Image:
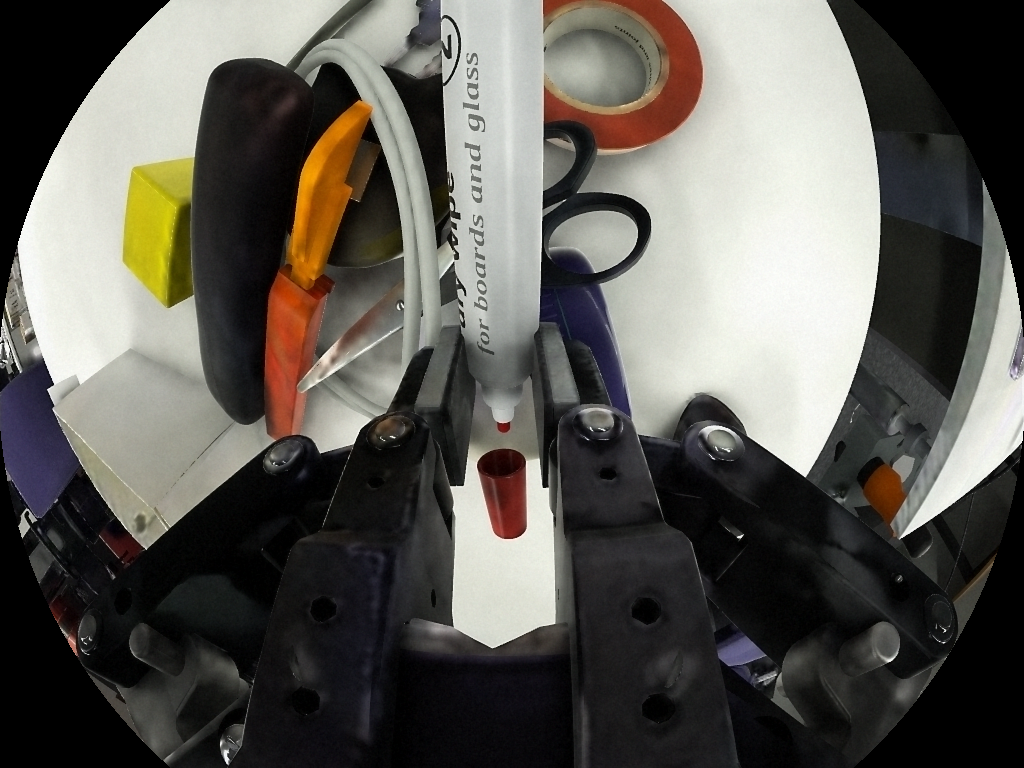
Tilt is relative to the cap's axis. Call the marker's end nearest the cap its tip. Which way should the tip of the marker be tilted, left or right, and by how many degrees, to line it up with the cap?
Right, 2.7 degrees

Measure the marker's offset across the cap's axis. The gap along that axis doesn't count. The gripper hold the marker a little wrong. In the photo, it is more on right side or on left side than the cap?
Right side

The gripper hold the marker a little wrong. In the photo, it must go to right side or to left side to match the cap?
Left side

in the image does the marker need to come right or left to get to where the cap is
left

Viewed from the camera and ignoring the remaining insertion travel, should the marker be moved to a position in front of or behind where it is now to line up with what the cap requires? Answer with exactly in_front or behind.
in_front

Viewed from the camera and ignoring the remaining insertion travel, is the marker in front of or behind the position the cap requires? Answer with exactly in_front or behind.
behind

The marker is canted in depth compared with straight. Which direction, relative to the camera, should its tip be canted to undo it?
Toward the camera
